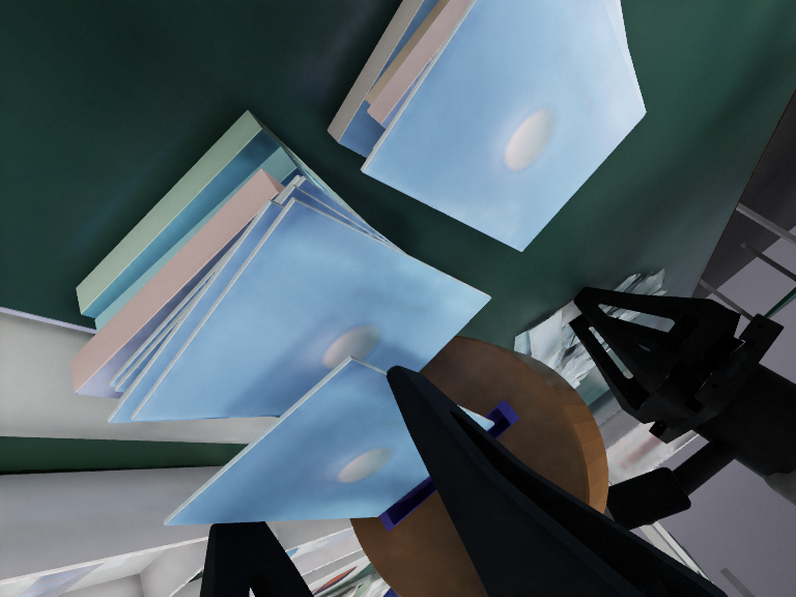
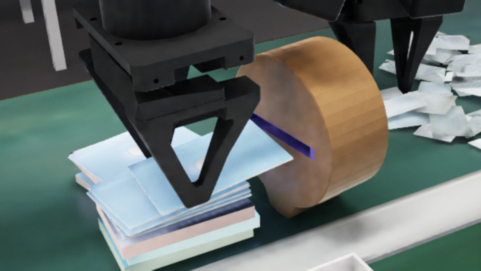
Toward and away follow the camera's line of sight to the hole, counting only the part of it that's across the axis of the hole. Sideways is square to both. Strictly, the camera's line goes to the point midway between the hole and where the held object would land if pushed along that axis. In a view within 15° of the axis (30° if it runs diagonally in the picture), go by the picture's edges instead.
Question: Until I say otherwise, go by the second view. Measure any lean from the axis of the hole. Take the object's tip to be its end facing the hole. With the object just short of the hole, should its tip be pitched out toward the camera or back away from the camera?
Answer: Back away from the camera
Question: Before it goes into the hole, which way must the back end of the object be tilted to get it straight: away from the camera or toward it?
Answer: The back end must be tilted 11° toward the camera.
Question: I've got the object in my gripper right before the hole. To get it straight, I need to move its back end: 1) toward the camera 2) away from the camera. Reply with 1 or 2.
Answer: 1
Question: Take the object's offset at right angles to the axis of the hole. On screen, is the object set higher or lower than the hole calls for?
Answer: lower
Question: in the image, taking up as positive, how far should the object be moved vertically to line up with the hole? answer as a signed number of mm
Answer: +1 mm
